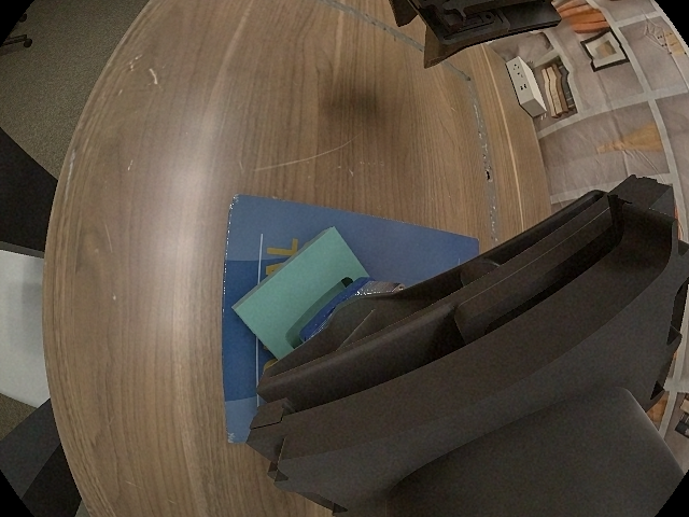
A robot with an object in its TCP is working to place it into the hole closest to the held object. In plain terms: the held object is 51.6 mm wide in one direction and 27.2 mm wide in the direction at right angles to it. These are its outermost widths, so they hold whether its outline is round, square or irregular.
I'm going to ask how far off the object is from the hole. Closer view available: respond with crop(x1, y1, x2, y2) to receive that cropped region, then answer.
crop(260, 250, 440, 430)
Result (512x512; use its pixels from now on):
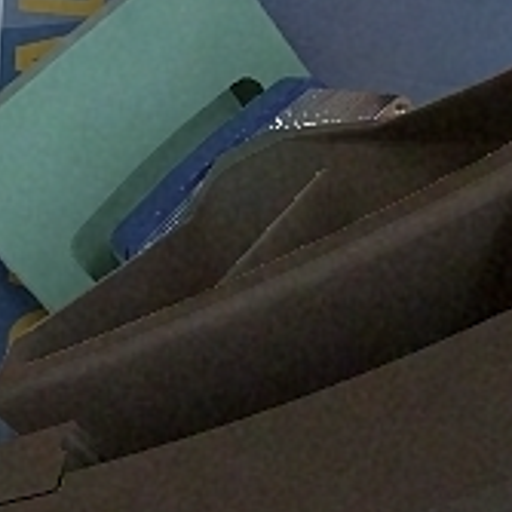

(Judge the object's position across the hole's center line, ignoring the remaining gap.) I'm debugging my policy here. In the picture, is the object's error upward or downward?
Upward

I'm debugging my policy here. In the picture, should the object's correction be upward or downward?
Downward

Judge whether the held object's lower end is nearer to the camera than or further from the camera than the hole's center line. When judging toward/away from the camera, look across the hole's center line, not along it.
Further

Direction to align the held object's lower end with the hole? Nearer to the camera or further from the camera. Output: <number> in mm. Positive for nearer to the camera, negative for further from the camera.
1.9

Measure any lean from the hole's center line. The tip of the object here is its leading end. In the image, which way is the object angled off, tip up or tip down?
Tip up

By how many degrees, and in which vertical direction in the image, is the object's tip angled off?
4.0° up

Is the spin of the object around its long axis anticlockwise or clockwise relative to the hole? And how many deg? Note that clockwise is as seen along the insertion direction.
Clockwise, 0.7°

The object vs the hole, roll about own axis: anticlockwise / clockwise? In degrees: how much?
Clockwise, 0.7°

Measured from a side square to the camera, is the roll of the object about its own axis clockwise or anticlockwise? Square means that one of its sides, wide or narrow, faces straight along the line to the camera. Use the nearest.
Clockwise
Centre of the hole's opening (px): (200, 203)
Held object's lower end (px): (231, 195)
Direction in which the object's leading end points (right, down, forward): [-0.45, 0.02, 0.89]
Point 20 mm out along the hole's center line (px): (246, 215)
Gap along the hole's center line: 8.9 mm
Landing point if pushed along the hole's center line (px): (211, 191)
